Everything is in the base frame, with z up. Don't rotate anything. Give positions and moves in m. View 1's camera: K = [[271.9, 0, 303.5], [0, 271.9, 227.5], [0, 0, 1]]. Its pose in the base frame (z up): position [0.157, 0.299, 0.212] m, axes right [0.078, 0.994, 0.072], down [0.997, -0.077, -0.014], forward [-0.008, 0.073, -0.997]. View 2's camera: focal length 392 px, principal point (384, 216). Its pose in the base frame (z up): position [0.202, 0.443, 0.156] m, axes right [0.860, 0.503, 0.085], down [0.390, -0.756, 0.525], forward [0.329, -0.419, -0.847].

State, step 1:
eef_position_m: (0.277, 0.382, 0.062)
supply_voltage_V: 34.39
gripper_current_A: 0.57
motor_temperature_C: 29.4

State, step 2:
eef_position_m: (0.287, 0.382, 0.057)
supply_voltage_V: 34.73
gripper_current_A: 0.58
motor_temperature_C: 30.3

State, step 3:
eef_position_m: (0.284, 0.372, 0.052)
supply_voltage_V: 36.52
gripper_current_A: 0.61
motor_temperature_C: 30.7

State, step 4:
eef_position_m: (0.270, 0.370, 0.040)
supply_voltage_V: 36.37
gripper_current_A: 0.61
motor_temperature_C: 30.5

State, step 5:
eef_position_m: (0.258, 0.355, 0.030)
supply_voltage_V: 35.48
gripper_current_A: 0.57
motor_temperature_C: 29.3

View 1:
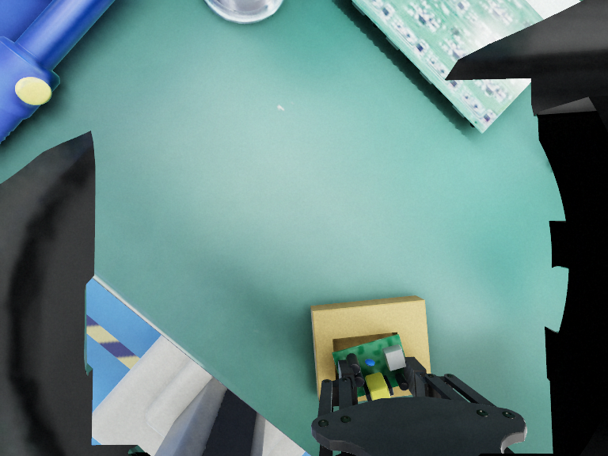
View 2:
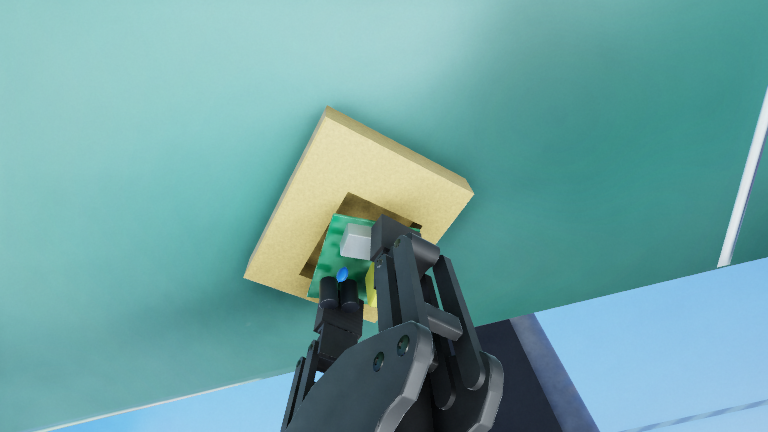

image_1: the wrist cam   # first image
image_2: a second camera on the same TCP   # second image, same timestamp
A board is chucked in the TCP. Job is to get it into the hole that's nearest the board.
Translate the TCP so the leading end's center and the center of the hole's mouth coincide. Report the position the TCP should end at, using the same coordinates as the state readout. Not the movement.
(0.258, 0.355, 0.021)

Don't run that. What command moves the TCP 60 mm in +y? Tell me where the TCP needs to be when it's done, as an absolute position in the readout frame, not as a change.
(0.258, 0.415, 0.030)
